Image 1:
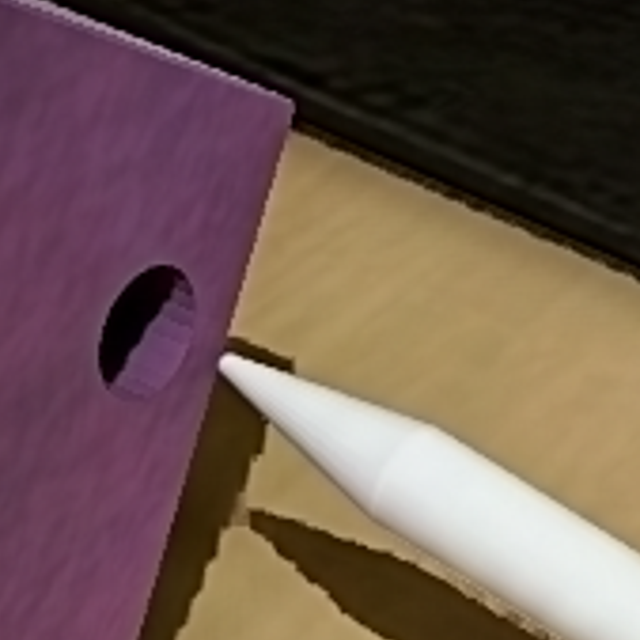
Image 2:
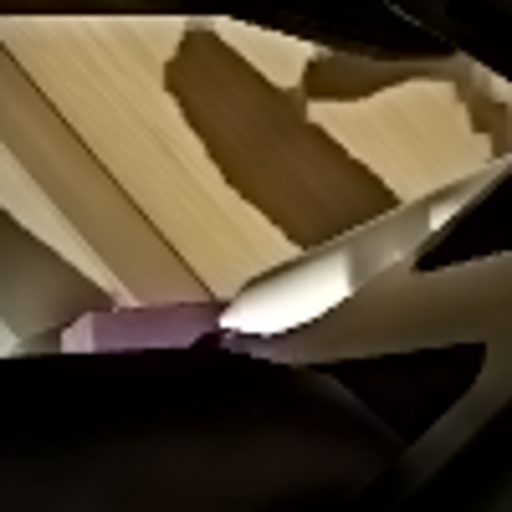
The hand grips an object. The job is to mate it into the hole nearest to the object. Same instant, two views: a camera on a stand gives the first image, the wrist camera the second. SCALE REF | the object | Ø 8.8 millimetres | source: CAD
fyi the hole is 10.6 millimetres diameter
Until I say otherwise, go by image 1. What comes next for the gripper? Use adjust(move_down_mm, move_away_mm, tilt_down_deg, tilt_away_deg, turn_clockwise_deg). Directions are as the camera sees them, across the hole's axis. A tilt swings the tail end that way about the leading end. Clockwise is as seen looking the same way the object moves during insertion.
adjust(0.3, -6.5, -9, -5, 0)
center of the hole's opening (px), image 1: (148,334)
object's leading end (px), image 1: (222,360)
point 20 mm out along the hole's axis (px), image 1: (386,434)
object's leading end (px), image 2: (222,322)
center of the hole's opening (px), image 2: (218,364)
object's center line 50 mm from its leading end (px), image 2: (370,259)
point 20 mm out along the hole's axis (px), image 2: (248,355)
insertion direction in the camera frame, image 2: [-0.33, 0.23, 0.92]
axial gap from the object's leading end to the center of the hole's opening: 2 mm
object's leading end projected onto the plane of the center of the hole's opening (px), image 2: (219,323)
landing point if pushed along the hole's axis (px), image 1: (196,349)
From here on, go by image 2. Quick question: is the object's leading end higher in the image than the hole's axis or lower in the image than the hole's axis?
higher
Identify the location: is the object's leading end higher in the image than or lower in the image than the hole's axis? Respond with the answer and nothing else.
higher
